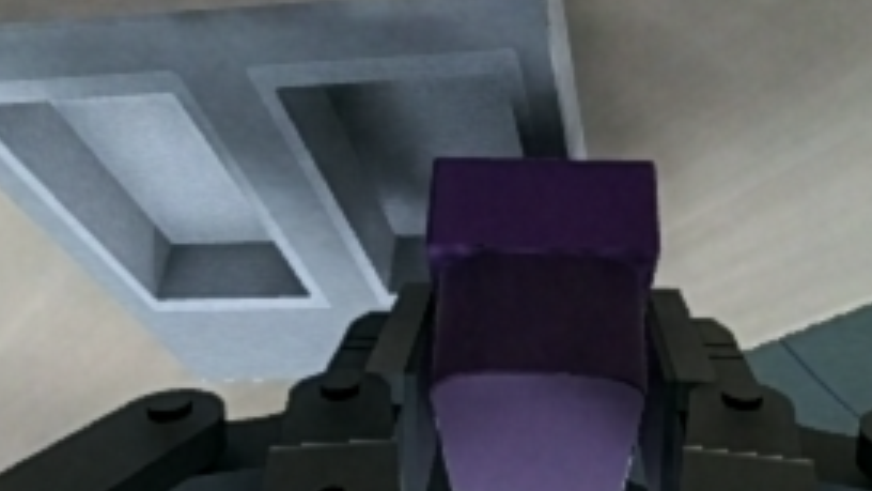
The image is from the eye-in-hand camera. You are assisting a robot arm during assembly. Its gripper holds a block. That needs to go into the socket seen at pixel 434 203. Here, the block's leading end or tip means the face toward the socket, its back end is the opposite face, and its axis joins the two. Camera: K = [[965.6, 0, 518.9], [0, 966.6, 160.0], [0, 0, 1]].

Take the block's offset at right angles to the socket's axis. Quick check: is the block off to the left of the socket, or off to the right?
It's off to the right.
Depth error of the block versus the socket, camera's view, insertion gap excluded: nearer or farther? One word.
farther
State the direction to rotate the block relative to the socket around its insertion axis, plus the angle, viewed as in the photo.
counterclockwise, 8°
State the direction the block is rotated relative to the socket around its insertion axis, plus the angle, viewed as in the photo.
clockwise, 8°
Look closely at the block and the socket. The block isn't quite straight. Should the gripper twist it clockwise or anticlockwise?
anticlockwise
